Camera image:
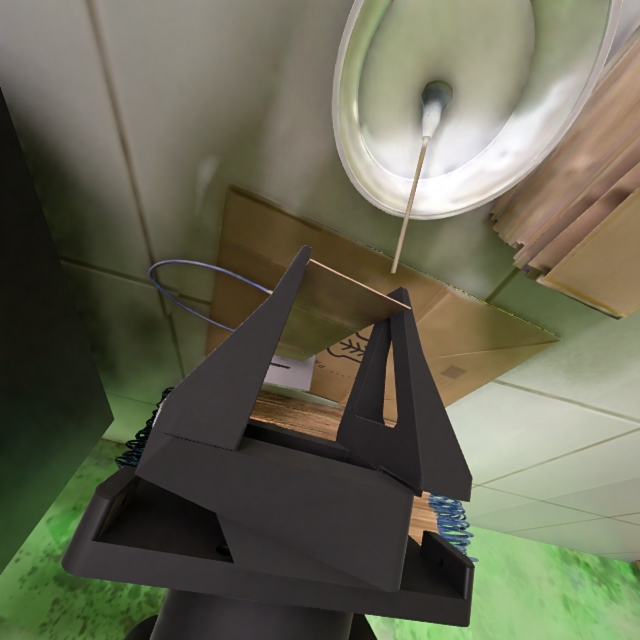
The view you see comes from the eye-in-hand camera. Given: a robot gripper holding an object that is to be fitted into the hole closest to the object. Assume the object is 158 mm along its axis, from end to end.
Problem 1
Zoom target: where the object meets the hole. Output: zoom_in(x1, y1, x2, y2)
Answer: zoom_in(200, 260, 380, 440)
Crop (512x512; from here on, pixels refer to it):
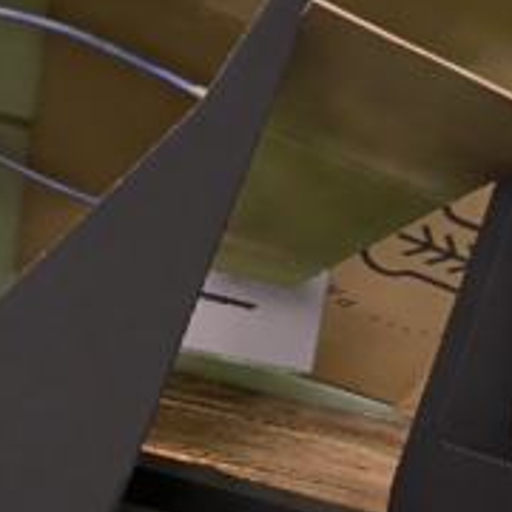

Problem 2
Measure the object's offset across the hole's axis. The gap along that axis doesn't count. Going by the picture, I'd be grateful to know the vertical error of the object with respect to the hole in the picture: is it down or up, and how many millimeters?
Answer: Up, 5.3 mm

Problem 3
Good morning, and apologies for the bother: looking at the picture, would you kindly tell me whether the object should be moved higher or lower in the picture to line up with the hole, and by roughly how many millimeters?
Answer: Lower, by 5.3 mm

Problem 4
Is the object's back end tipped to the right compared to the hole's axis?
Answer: Yes

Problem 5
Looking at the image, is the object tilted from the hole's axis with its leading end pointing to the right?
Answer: No

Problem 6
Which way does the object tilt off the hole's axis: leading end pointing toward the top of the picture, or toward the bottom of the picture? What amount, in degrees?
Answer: 3° down

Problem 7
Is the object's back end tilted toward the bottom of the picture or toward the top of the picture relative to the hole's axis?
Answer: Up
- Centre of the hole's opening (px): x=187, y=290
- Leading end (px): x=227, y=273
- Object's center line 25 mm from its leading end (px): x=244, y=258
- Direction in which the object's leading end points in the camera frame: [-0.34, 0.30, 0.89]

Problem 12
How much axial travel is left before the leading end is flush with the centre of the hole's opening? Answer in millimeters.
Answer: Hard to tell when looking along the axis: roughly 0 to 14 mm. A look from the side would help.
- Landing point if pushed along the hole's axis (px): x=225, y=275
